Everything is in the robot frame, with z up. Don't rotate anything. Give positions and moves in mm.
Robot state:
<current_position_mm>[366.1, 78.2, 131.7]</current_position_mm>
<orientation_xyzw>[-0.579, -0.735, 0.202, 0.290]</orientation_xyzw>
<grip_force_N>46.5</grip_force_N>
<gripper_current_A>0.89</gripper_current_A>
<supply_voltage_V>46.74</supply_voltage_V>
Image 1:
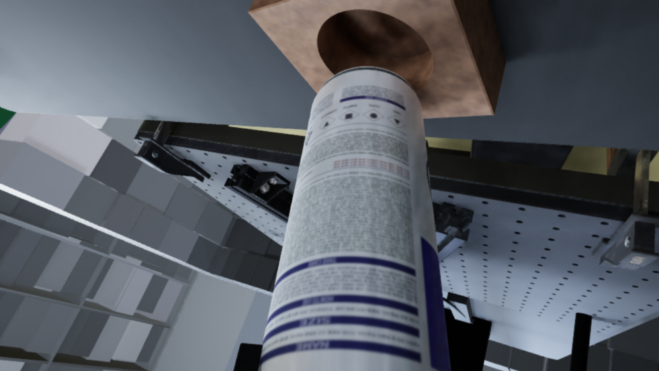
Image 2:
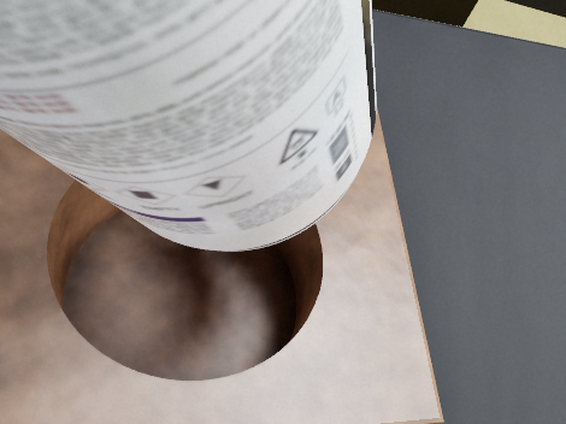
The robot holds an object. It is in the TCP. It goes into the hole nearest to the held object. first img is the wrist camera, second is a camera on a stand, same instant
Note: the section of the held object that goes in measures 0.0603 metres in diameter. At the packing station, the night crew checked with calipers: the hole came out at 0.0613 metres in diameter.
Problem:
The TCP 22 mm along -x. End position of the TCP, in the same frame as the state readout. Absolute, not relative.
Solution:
[344.1, 78.2, 131.7]
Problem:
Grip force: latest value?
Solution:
46.5 N
